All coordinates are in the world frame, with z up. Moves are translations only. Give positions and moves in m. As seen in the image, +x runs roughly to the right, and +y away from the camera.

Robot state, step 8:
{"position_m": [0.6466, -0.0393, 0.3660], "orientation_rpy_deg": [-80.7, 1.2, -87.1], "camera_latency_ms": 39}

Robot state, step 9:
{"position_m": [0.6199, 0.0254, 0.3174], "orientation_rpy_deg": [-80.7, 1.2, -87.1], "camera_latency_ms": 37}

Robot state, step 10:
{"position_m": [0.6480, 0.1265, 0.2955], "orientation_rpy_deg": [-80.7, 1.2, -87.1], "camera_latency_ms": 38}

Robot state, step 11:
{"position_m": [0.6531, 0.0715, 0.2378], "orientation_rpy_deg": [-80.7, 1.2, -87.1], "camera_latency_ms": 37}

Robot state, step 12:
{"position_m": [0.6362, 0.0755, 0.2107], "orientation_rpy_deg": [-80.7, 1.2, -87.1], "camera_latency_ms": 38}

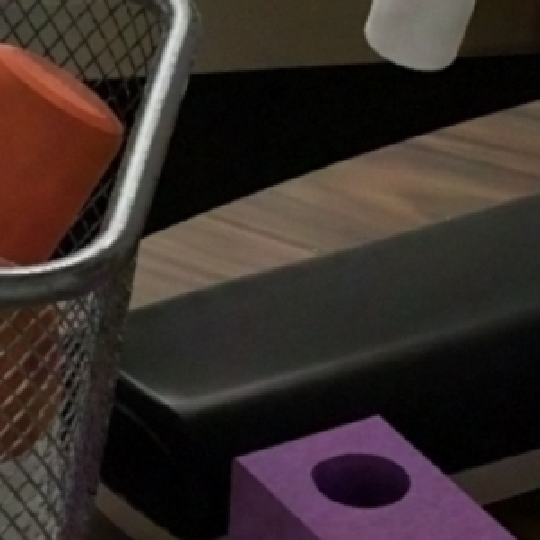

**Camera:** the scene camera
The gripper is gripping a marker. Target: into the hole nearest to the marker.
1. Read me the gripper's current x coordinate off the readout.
0.6362

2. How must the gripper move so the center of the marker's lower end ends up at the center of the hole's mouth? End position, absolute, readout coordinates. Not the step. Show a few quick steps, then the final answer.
Now at [0.6362, 0.0755, 0.2107]
Move by [-0.0020, 0.0006, -0.0757]
x: 0.6362 - 0.0020 = 0.6342
y: 0.0755 + 0.0006 = 0.0761
z: 0.2107 - 0.0757 = 0.1350
Answer: [0.6342, 0.0761, 0.1350]

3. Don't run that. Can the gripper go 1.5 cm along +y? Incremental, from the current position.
[0.0000, 0.0150, 0.0000]

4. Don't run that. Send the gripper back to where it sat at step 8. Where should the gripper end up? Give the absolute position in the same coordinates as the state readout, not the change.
[0.6466, -0.0393, 0.3660]
